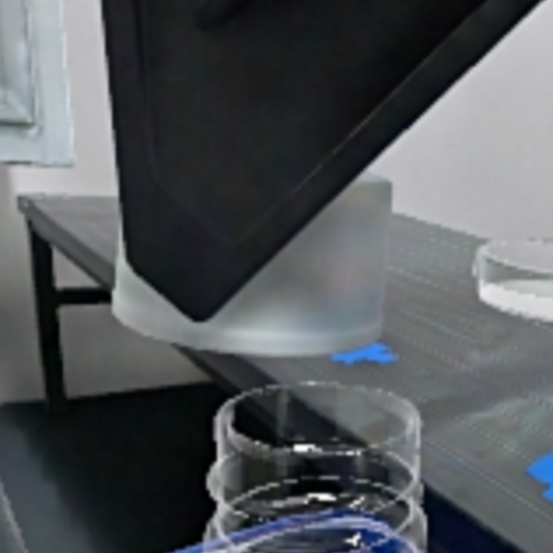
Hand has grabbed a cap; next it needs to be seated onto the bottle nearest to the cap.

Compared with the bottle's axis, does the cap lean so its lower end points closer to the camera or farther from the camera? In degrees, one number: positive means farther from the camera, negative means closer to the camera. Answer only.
0
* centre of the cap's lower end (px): (254, 319)
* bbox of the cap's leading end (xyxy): [112, 289, 381, 358]
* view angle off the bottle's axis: 69 degrees
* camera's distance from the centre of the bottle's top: 13.7 cm
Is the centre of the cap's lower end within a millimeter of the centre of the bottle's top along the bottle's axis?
no
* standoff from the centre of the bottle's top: 15.2 mm
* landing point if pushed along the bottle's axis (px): (255, 407)
